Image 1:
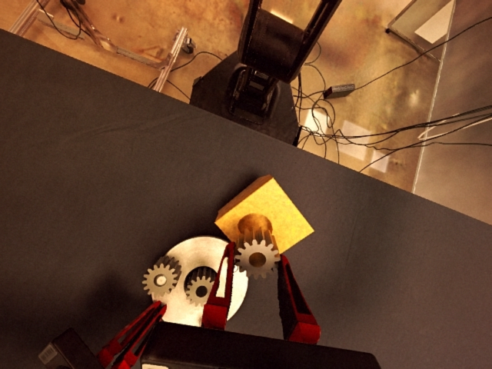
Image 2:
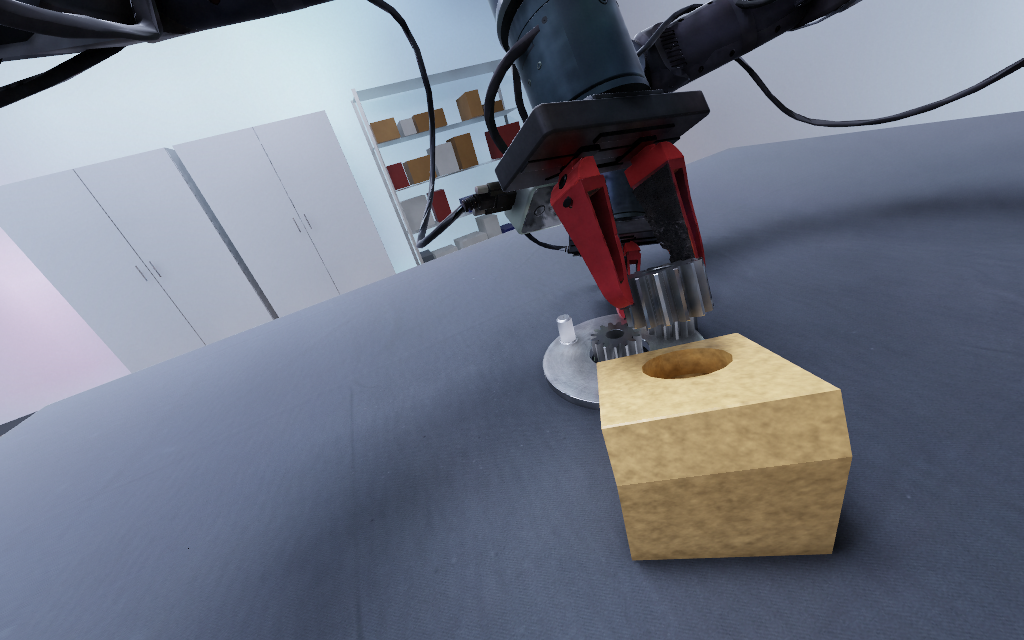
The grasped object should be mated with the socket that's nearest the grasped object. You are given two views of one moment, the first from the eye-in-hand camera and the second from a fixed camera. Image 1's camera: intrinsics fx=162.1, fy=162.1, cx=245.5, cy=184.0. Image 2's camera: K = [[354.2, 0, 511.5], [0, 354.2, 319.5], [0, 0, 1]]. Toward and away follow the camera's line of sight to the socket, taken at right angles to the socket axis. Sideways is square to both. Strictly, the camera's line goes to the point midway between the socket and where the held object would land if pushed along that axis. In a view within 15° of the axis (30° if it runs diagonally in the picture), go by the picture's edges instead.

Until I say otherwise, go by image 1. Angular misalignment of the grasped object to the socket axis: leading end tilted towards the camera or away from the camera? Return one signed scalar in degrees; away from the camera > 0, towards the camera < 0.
-0.7

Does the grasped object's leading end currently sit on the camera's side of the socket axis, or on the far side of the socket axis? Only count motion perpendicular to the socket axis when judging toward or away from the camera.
Far side

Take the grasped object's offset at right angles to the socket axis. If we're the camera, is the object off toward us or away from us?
away from us
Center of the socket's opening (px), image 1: [254, 229]
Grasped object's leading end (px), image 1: [256, 243]
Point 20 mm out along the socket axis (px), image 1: [255, 238]
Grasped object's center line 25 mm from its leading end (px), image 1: [257, 259]
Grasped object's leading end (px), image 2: [668, 316]
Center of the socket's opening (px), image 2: [684, 362]
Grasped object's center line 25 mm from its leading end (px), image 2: [657, 269]
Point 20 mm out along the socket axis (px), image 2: [676, 326]
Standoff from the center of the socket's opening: 26 mm
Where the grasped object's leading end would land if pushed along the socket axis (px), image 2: [679, 362]
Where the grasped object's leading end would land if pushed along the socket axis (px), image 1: [254, 231]
